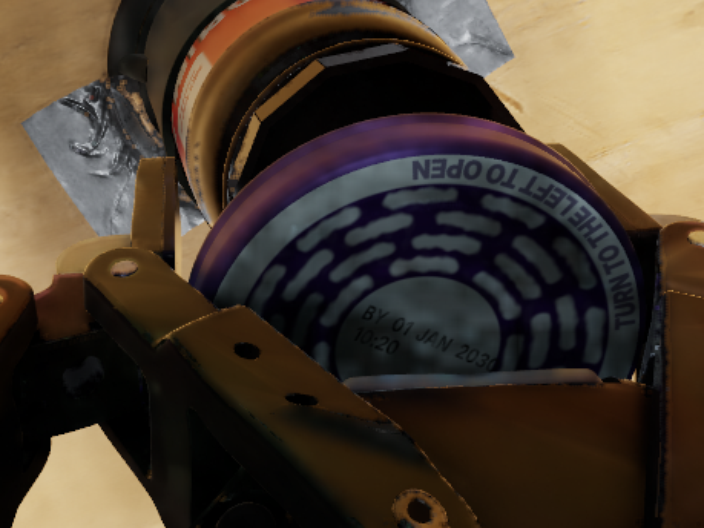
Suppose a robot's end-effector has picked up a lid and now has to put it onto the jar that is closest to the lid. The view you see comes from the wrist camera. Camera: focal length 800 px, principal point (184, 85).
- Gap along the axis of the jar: 35 mm
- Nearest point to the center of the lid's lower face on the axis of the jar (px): (464, 287)
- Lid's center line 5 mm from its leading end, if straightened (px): (414, 333)
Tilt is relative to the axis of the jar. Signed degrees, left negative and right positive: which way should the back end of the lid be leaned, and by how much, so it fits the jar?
+4°
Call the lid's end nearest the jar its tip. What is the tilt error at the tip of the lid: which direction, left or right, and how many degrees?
Right, 4°
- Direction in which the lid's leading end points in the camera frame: [-0.03, -0.33, 0.94]
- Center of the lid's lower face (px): (402, 315)
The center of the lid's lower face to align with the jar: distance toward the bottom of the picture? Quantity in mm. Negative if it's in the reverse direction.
-4
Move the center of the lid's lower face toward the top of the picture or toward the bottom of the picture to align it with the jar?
Up
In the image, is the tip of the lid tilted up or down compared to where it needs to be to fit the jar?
up
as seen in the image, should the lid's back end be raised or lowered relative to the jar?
it should be raised.
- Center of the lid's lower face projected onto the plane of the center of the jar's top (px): (338, 225)
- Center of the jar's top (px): (386, 203)
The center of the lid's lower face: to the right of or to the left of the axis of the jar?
Left
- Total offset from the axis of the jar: 10 mm
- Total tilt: 7 degrees
